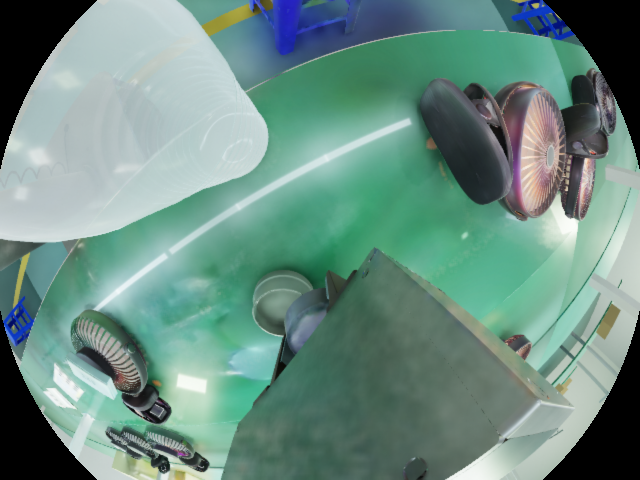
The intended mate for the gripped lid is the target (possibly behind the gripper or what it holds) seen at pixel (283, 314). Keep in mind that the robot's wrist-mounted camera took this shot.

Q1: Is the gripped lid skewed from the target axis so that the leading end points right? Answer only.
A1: No

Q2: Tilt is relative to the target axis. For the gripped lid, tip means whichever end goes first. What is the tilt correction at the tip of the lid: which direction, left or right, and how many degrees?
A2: Right, 6.5°

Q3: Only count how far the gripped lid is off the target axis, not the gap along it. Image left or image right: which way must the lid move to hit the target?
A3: Image left

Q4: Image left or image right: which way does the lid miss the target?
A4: Image right

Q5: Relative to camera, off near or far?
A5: Near

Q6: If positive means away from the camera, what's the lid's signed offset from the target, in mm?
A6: -9 mm

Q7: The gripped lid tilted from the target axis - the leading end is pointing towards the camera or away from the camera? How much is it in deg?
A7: Away, 1.3°

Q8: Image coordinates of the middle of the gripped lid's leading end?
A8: [322, 319]

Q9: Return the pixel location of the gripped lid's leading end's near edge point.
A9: [321, 287]

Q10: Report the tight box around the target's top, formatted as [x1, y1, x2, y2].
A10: [252, 287, 315, 336]

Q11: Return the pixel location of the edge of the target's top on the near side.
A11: [280, 287]

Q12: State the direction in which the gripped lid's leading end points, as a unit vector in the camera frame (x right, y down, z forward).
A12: [-0.23, -0.31, 0.92]

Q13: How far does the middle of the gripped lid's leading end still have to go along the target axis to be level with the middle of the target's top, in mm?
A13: 22 mm

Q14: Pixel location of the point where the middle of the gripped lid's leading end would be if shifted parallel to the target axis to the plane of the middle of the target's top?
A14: [319, 304]
